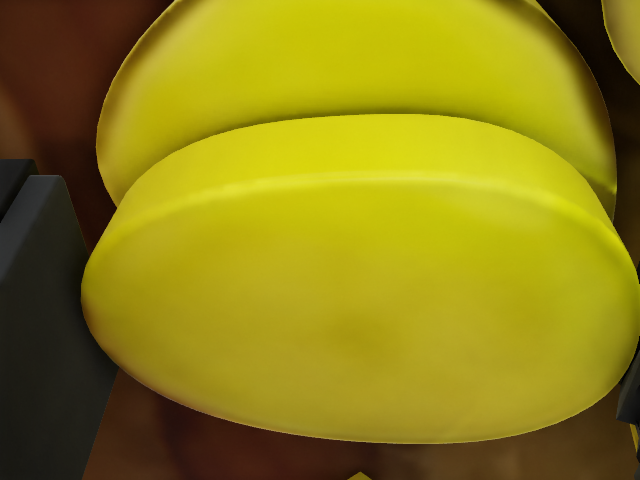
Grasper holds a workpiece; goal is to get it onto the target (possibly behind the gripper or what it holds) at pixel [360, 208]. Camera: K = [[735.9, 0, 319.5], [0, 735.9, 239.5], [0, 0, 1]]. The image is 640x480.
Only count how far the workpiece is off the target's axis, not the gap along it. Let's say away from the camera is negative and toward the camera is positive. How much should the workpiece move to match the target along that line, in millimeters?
+5.2 mm
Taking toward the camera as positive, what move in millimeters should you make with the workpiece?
5.2 mm
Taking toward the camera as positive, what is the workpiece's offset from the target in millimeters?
-5.2 mm
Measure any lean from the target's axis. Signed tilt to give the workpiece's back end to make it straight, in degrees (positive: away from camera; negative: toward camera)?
-4°
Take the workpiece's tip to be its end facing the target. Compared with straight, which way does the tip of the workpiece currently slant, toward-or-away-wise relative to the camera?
Toward the camera
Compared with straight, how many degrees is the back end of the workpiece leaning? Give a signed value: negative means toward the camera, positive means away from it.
+4°
